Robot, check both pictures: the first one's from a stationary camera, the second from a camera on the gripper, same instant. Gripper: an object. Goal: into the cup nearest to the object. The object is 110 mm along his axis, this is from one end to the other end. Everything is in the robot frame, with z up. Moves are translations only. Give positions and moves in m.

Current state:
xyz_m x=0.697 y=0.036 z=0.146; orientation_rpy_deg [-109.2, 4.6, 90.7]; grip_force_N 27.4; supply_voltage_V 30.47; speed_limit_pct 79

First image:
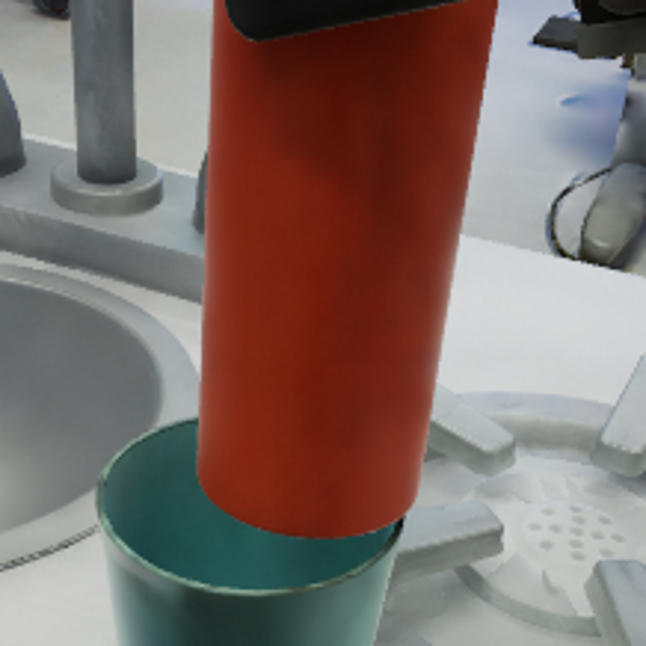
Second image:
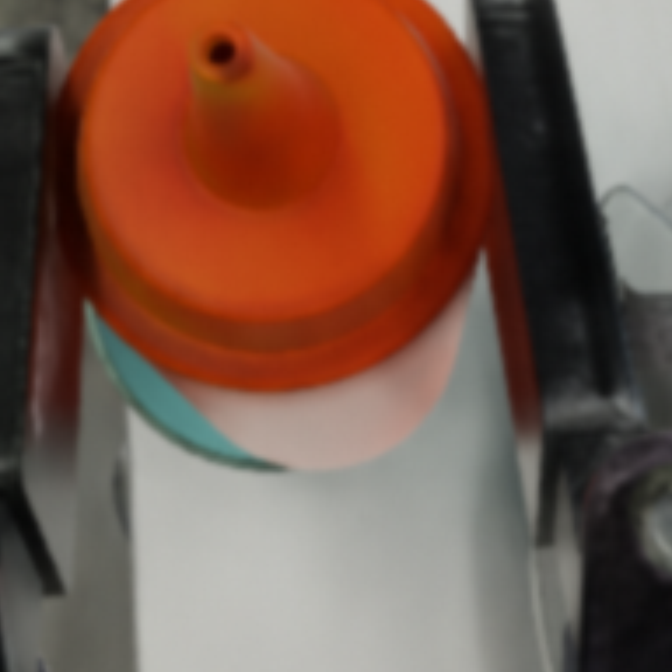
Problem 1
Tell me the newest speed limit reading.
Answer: 79%

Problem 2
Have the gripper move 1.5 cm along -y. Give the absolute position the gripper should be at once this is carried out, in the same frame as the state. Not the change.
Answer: x=0.697 y=0.021 z=0.146
